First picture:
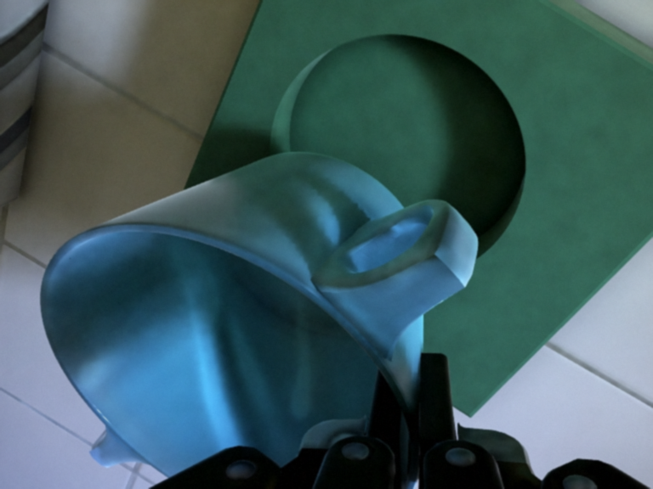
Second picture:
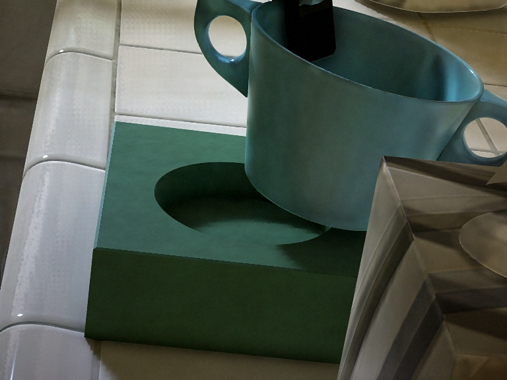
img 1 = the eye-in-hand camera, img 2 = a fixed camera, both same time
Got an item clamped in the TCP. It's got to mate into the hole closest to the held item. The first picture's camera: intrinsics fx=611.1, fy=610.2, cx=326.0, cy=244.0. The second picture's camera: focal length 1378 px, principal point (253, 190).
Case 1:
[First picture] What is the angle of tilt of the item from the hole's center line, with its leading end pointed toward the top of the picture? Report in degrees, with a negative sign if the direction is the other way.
8
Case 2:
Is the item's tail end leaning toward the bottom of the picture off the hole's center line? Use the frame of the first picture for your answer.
yes
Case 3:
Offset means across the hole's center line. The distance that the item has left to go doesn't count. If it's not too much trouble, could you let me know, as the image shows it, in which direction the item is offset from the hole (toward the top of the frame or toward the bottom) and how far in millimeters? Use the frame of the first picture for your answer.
Toward the bottom of the frame, 23.8 mm
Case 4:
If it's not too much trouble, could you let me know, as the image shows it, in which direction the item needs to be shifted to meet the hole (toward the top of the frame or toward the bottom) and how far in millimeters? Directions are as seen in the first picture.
Toward the top of the frame, 23.8 mm
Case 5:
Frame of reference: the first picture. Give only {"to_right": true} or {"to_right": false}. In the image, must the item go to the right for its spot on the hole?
{"to_right": true}
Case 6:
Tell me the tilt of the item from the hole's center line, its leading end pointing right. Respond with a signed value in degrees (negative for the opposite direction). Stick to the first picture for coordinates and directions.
4
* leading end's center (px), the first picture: (320, 244)
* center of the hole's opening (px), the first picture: (389, 168)
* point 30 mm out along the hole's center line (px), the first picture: (363, 207)
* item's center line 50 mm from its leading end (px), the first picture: (246, 355)
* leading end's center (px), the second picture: (319, 192)
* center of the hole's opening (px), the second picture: (245, 201)
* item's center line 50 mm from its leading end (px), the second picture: (357, 84)
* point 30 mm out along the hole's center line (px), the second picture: (255, 136)
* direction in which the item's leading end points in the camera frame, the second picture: [-0.29, 0.87, 0.39]
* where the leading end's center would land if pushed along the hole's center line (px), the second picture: (315, 214)
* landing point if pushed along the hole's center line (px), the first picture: (331, 230)
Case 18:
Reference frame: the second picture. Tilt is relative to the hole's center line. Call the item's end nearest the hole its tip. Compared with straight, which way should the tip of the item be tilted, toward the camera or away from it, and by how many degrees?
Away from the camera, 2°
